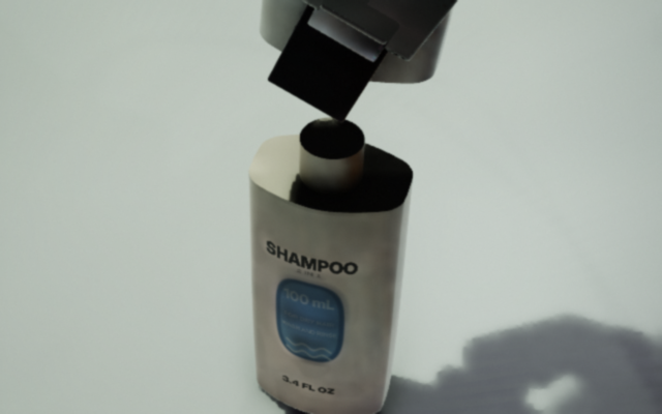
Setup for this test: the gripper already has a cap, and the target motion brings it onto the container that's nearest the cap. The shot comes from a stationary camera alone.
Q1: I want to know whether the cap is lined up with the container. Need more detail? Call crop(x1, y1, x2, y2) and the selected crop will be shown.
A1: crop(210, 0, 540, 330)
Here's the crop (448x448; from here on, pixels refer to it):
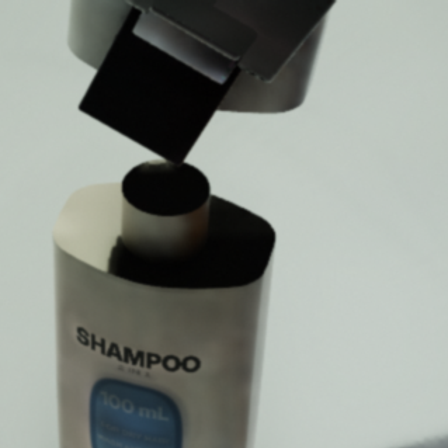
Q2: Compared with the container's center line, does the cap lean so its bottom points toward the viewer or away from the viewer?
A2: away
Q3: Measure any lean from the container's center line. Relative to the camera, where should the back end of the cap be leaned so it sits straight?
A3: Away from the camera
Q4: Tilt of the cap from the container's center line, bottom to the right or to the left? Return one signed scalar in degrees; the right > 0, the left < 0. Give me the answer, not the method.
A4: -6
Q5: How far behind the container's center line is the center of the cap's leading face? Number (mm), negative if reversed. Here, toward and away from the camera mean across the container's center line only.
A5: -3.2
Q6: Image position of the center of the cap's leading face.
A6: [192, 52]
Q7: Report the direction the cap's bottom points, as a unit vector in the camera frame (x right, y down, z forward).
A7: [-0.12, 0.69, 0.71]
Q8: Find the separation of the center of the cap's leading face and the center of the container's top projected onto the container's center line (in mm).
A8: 35.3
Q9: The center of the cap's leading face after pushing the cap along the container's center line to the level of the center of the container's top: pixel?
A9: [185, 197]
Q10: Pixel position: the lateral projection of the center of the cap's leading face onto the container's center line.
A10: [170, 41]
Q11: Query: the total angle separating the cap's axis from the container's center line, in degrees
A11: 6
